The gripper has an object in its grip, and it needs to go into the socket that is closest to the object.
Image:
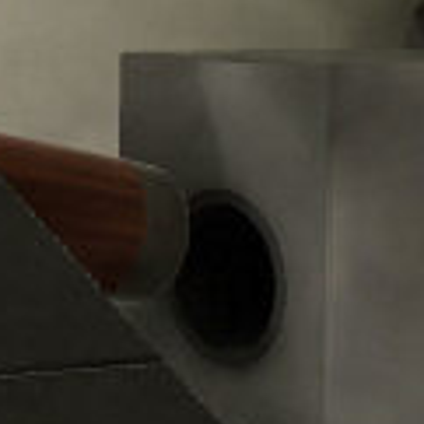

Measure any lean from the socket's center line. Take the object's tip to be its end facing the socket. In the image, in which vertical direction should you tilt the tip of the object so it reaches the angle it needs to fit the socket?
Up

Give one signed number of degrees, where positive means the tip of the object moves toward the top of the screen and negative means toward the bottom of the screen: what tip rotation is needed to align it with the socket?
14

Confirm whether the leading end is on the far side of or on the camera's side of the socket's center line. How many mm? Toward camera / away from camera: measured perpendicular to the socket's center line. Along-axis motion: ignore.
3.0 mm to the far side

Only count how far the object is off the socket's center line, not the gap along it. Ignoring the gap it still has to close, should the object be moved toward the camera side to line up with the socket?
Yes

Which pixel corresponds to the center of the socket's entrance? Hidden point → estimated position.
[222, 277]

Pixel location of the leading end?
[156, 237]

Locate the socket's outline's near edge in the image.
[274, 270]

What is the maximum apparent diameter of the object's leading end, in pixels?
133

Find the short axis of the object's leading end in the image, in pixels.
79

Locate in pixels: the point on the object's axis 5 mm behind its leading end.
[110, 229]

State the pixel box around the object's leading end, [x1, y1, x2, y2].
[117, 172, 198, 304]

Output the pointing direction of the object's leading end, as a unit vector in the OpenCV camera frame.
[0.78, 0.26, 0.56]

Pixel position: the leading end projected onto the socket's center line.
[186, 283]

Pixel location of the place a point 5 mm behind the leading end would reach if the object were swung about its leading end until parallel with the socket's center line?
[111, 243]

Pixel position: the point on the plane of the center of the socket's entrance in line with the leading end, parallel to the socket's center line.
[191, 233]
